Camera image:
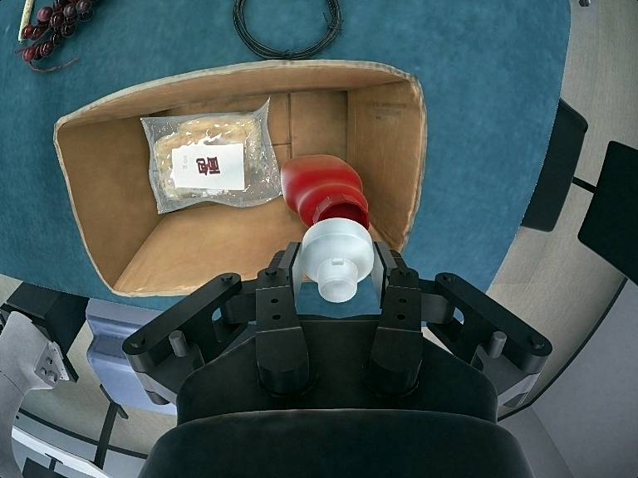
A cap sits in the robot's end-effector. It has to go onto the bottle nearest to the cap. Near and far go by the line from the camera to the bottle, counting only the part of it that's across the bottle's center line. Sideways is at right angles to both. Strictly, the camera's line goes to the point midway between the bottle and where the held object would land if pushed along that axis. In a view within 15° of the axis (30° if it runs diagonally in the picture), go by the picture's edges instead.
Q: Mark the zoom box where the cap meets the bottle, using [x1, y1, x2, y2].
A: [250, 180, 410, 340]
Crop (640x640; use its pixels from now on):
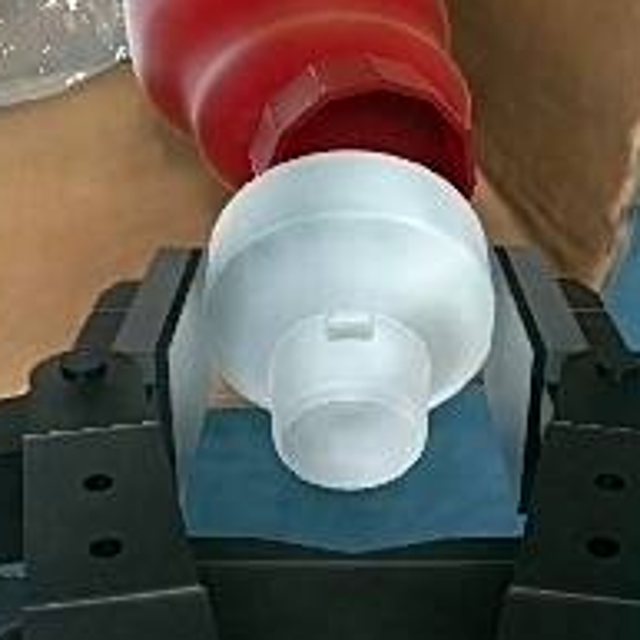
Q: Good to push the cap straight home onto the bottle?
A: No. Tilt the cap's tail end 14.8° right and 5.3° to the near side, pivoting on its leading end. Shift the cap 8.6 mm right and 1.7 mm to the near side. Then push it straight on.
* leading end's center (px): (348, 263)
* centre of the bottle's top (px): (371, 184)
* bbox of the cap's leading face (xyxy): [209, 148, 485, 360]
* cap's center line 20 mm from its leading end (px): (349, 359)
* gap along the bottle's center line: 15.3 mm
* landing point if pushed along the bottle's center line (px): (327, 216)
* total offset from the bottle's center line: 8.8 mm
